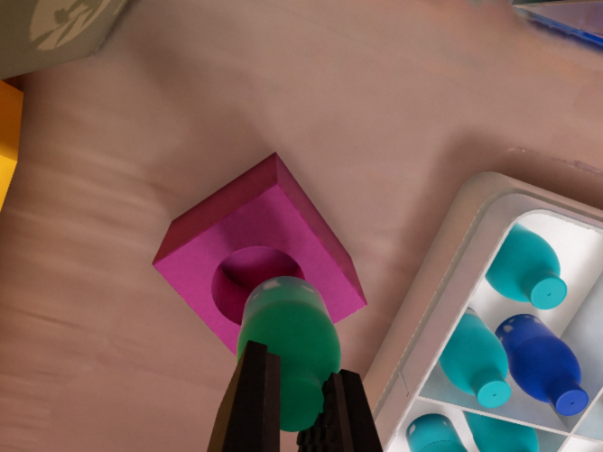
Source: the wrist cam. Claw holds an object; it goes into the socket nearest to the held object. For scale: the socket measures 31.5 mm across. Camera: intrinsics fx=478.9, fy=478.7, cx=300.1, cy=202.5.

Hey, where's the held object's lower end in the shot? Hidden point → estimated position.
(284, 312)
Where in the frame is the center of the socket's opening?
(258, 288)
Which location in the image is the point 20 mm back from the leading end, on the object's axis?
(288, 351)
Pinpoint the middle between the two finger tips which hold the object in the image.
(288, 404)
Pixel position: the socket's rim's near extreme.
(257, 246)
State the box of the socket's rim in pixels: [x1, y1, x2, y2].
[211, 246, 306, 328]
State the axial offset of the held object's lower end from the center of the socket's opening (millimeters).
21.8
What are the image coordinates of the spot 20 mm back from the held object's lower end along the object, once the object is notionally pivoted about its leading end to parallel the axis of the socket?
(287, 358)
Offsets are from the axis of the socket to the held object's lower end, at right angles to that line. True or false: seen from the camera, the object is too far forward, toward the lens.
True
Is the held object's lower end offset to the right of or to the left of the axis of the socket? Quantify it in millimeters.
7.9 mm right
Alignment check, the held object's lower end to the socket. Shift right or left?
Left
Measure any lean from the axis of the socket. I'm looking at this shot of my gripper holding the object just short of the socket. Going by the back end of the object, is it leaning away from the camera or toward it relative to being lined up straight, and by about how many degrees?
Toward the camera, 6°
